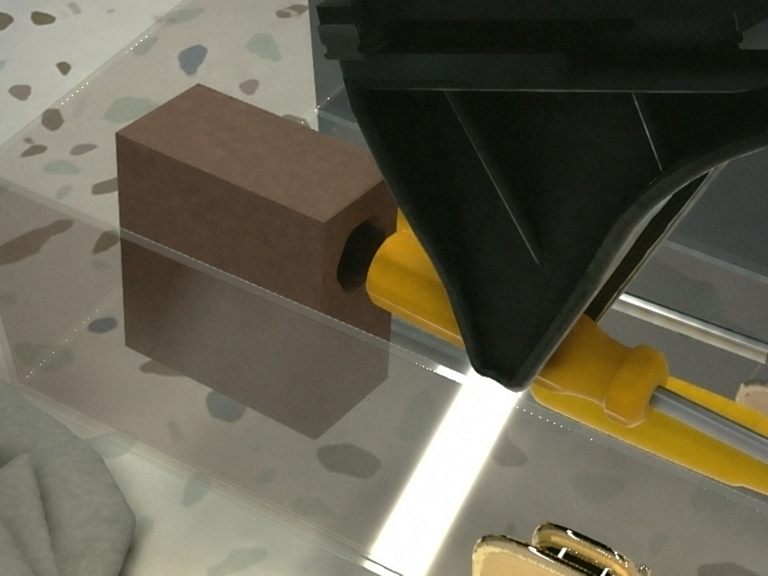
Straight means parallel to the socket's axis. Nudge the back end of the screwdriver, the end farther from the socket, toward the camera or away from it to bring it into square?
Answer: Toward the camera
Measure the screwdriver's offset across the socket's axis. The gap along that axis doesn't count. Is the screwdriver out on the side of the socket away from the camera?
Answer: No
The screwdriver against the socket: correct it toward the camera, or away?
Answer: away
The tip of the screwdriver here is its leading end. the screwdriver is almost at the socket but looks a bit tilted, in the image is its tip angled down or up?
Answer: its tip is angled up.
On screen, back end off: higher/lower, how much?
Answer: Lower, 2°
